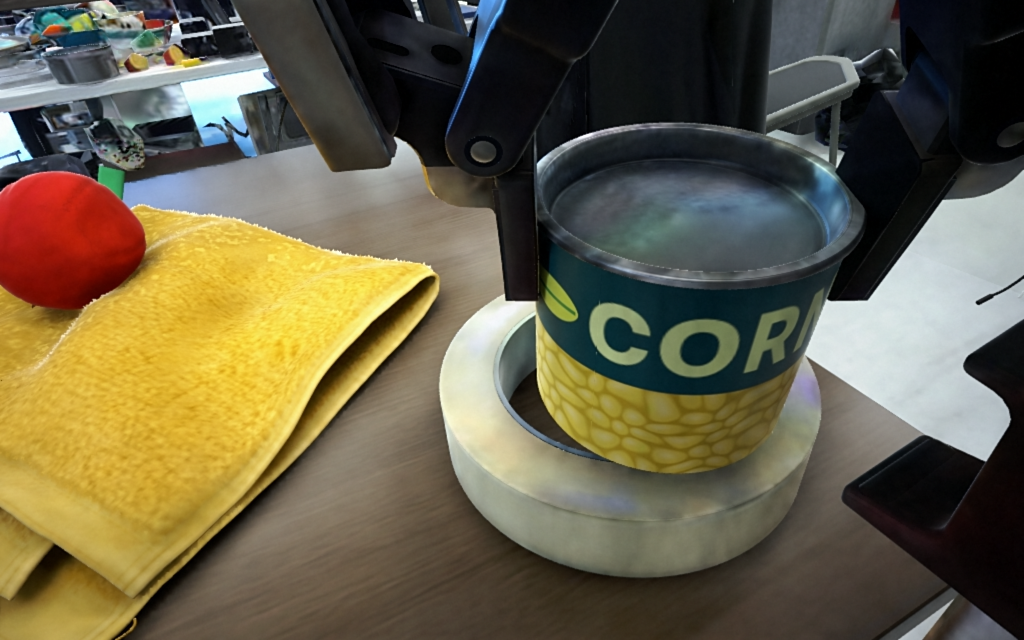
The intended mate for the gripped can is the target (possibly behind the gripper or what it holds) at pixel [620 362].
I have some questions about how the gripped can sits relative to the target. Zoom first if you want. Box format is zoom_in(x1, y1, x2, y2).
zoom_in(380, 20, 1000, 640)
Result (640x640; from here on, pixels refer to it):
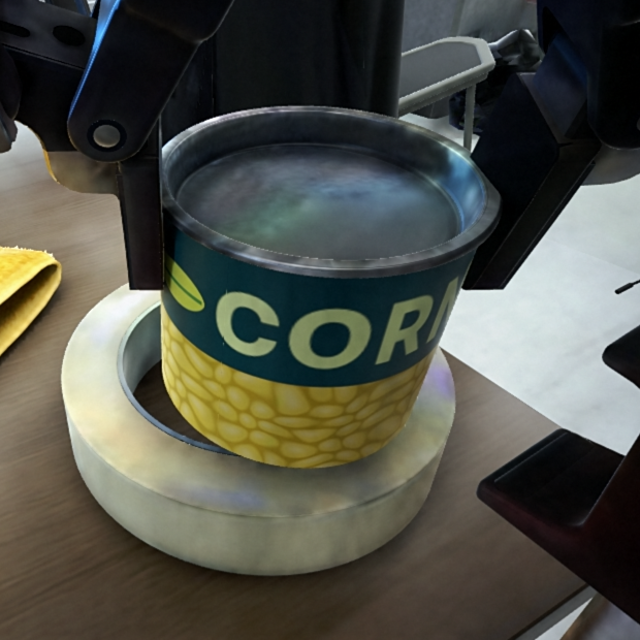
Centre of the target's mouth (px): (248,353)
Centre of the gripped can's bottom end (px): (283,365)
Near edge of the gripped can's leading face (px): (277,467)
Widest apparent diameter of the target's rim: 261 px
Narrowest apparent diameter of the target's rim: 167 px
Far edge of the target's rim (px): (257,283)
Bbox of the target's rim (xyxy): [122, 284, 383, 452]
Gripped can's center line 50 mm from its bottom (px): (312,196)
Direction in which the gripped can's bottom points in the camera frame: [0.04, 0.76, 0.65]
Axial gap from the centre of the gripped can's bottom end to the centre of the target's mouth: 13 mm
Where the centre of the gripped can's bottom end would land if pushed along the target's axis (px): (279,400)
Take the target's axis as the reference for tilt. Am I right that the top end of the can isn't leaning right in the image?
No
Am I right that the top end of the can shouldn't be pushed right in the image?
Yes
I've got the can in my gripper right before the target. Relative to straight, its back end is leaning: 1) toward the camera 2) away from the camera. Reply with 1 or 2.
1
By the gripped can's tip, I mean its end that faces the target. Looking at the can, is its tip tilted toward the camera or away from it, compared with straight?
away
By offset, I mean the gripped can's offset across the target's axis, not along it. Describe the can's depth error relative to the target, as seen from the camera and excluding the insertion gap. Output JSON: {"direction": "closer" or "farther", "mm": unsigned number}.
{"direction": "closer", "mm": 18}
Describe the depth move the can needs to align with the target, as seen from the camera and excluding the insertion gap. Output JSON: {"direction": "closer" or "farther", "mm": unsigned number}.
{"direction": "farther", "mm": 18}
